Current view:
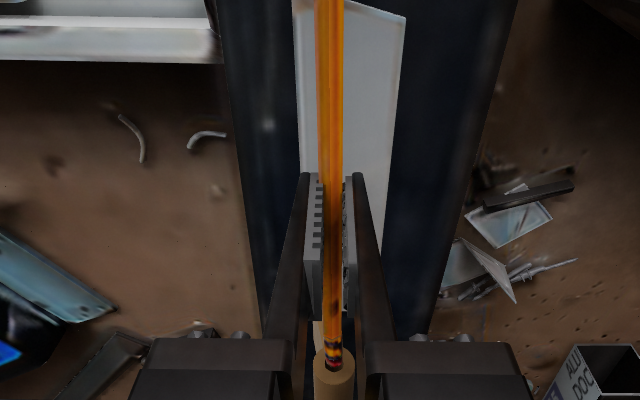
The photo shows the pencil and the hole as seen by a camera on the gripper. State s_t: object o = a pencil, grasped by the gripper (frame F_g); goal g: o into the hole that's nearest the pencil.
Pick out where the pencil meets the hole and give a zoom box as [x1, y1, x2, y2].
[290, 300, 390, 400]
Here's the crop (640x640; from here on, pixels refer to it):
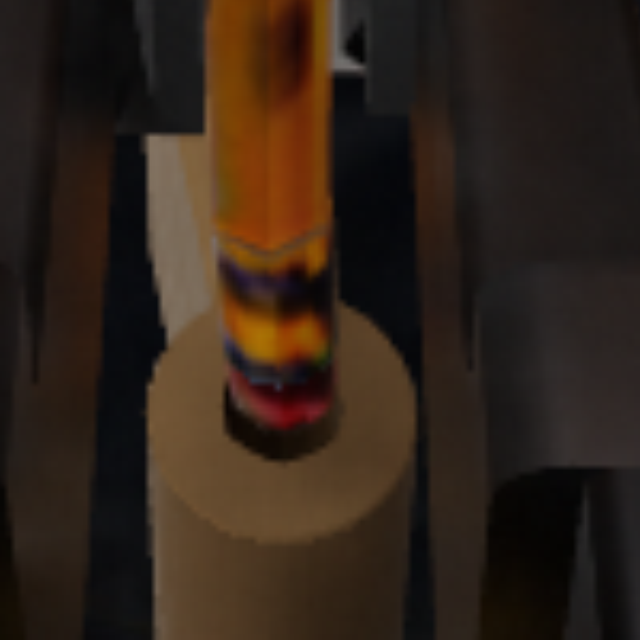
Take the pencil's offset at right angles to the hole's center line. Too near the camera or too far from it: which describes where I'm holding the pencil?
Too near the camera.
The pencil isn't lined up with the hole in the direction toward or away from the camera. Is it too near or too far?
Too near
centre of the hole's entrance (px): (281, 407)
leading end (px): (282, 396)
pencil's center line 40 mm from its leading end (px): (272, 39)
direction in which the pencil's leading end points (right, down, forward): [0.04, 0.80, 0.60]
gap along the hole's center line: 12 mm
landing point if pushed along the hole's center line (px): (281, 486)
